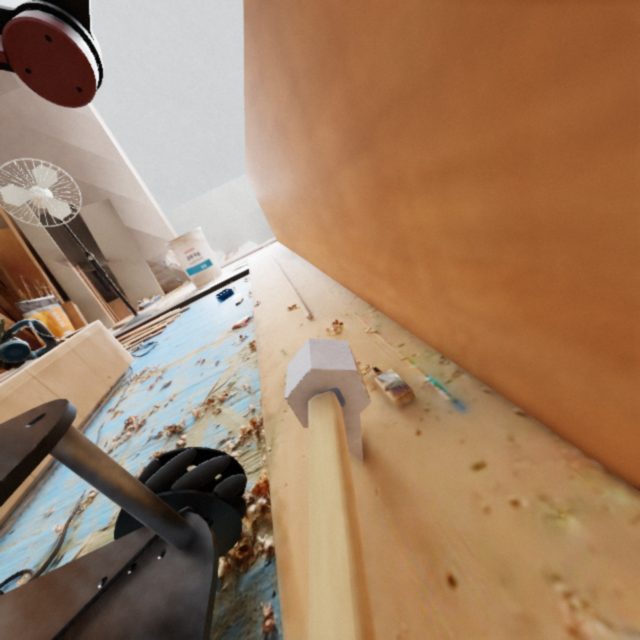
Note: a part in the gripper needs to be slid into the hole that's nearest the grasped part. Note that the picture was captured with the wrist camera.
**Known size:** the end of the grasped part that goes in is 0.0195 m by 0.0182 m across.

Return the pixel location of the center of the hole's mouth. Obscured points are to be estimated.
(329, 400)

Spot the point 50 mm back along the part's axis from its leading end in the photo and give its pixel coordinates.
(329, 464)

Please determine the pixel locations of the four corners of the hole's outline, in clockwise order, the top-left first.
(310, 396), (337, 385), (347, 405), (321, 415)

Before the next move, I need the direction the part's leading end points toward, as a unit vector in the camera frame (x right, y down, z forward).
[-0.03, -0.36, 0.93]

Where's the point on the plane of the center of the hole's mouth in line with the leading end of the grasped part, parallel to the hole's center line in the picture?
(324, 398)

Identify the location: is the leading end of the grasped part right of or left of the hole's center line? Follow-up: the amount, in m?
Left, 0.0030 m

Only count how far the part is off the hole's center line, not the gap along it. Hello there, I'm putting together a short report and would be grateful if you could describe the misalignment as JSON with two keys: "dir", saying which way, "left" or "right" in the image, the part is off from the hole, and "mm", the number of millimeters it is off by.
{"dir": "left", "mm": 3.0}

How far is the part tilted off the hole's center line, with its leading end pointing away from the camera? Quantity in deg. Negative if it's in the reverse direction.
5

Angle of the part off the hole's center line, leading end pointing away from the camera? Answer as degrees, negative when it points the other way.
5

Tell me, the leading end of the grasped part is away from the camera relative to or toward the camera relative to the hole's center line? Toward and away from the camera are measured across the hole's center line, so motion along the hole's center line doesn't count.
Toward

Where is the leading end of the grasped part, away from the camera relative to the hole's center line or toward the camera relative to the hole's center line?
Toward
